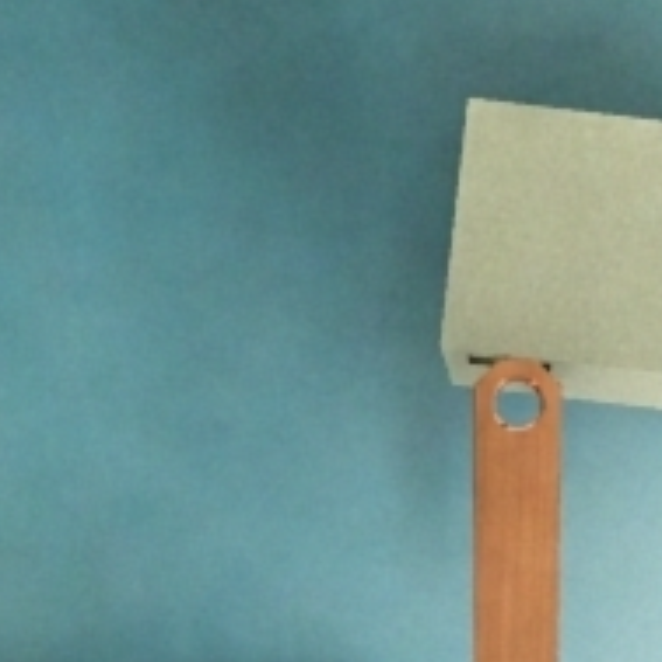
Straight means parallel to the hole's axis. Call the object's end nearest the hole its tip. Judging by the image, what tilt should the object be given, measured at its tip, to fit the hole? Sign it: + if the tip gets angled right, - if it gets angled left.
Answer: 6°
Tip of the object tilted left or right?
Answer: Left
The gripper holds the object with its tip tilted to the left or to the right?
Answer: The tip is tilted to the left.
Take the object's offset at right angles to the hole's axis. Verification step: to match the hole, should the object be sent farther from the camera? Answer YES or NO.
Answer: YES
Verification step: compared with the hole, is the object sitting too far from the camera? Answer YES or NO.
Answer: NO
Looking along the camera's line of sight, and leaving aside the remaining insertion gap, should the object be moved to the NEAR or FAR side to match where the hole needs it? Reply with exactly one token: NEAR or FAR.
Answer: FAR
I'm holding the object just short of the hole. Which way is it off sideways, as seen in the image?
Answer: Right.
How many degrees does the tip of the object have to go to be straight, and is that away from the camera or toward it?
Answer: 8°, away from the camera
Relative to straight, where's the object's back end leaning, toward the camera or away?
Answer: It's leaning away from the camera.
